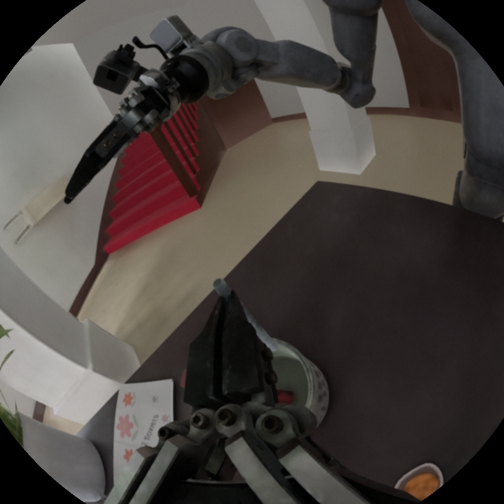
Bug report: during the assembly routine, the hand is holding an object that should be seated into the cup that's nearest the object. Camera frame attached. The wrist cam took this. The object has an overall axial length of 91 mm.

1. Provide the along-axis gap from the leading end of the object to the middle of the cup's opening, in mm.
7 mm
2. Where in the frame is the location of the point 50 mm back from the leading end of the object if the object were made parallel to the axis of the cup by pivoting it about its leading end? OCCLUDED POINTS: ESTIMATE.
(251, 322)
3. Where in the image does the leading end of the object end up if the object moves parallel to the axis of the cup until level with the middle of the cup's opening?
(277, 350)
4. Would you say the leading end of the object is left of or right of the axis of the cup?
right
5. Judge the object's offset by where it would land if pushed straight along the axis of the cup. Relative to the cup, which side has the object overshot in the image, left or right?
Right
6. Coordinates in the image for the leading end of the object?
(274, 347)
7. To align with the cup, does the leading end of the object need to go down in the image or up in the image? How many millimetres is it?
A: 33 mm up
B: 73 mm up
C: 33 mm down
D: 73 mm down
C
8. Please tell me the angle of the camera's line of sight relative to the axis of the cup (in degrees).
24 degrees
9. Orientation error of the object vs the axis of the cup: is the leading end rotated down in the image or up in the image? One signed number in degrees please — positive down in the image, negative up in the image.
2
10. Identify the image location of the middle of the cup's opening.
(253, 389)
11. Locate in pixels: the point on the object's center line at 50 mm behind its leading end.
(250, 321)
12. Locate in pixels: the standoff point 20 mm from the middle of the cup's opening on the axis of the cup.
(243, 385)
